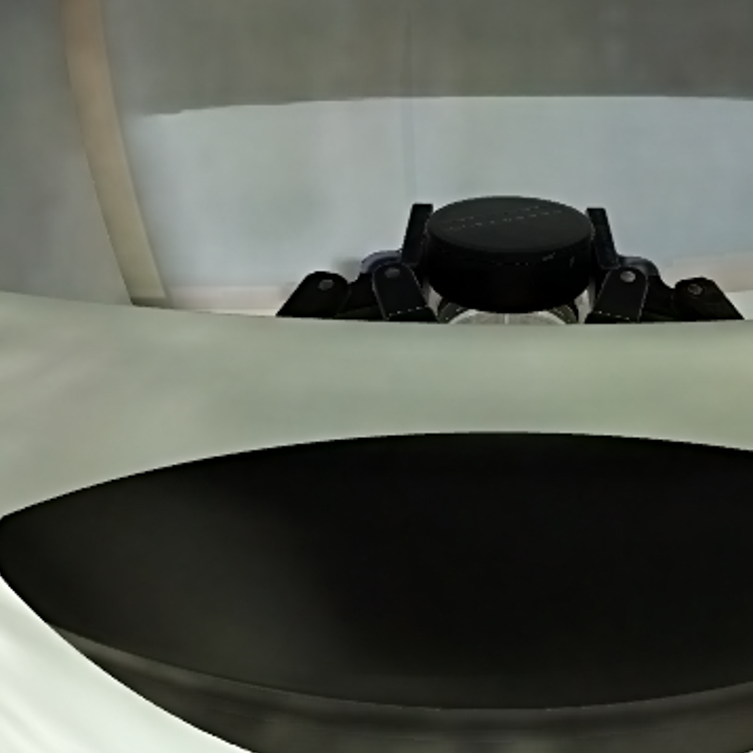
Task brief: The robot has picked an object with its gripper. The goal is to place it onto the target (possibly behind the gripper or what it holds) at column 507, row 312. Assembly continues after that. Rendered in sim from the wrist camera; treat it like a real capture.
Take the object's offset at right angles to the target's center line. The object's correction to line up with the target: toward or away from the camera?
Toward

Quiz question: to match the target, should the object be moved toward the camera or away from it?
Toward it

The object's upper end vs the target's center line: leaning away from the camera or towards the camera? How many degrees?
Away, 9°

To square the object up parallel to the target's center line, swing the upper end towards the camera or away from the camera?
Towards

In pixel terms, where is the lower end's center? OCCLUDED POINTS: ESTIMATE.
(508, 274)

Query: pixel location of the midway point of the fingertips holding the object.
(508, 221)

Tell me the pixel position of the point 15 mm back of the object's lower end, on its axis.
(509, 233)

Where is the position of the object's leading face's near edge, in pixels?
(508, 314)

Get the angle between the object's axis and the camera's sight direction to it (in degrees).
64°

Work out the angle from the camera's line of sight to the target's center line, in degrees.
52°

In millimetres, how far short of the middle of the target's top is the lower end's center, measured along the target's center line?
5.2 mm

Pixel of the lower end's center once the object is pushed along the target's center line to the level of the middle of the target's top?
(508, 287)
